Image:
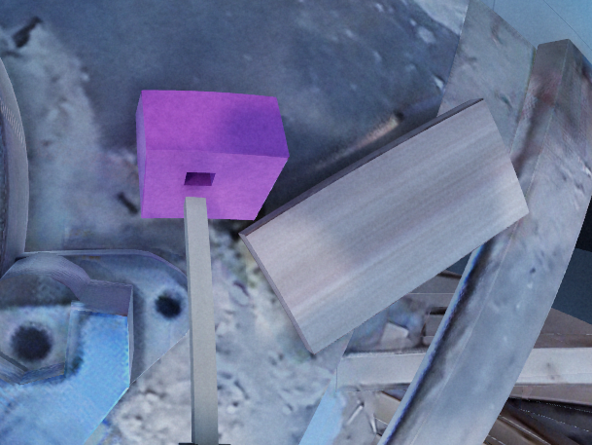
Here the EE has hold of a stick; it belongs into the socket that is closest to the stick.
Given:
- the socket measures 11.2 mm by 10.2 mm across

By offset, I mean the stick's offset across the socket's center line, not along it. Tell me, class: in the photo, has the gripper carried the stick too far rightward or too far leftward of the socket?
It has carried it too far leftward.
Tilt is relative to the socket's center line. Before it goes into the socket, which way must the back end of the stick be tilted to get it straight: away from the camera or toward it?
The back end must be tilted 7° away from the camera.
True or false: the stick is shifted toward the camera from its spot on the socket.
False
